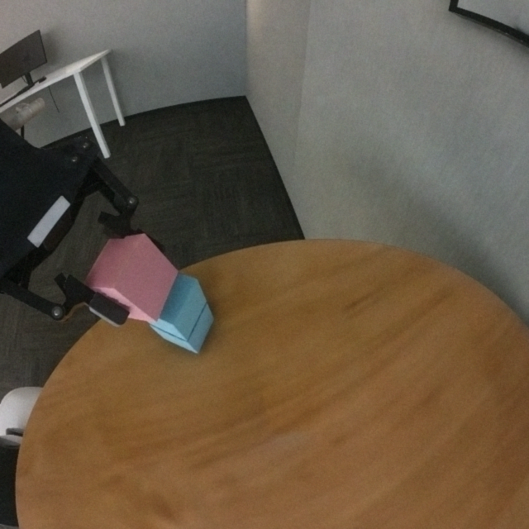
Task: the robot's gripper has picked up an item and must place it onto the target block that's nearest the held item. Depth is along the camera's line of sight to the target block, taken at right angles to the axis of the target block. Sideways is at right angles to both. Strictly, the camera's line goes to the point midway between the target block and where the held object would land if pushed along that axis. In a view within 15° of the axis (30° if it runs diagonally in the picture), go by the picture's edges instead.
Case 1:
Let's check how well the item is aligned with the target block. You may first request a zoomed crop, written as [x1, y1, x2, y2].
[90, 240, 220, 370]
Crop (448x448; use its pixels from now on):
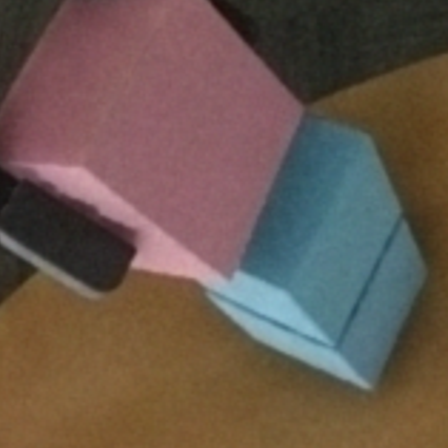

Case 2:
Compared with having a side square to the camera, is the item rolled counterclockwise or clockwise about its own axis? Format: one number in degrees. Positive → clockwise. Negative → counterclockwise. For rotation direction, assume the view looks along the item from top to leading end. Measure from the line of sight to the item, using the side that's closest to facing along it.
-23.6

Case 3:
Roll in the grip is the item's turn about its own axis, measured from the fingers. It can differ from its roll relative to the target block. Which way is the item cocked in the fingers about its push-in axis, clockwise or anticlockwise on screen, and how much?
anticlockwise, 8.0°

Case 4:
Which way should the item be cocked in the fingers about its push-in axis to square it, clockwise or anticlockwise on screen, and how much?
clockwise, 8.0°

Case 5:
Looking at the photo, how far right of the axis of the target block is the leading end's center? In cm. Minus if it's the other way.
-0.74

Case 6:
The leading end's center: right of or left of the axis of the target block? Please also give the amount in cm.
left, 0.74 cm

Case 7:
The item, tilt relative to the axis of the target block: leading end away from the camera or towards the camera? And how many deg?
towards, 18.0 degrees

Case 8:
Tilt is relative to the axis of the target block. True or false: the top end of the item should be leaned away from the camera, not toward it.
False

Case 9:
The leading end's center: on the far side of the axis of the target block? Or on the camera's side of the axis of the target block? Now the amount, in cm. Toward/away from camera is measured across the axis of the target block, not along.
camera's side, 0.05 cm

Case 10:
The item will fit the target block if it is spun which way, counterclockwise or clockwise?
clockwise

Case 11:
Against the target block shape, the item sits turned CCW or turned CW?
CCW

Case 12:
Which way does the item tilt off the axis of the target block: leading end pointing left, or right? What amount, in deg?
right, 9.3 degrees
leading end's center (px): (201, 188)
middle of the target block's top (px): (251, 178)
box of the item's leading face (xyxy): [105, 108, 307, 285]
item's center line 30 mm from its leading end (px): (71, 71)
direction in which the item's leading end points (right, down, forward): [0.31, 0.59, 0.74]
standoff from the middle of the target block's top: 0.72 cm
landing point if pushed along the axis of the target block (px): (217, 208)
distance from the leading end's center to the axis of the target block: 0.74 cm
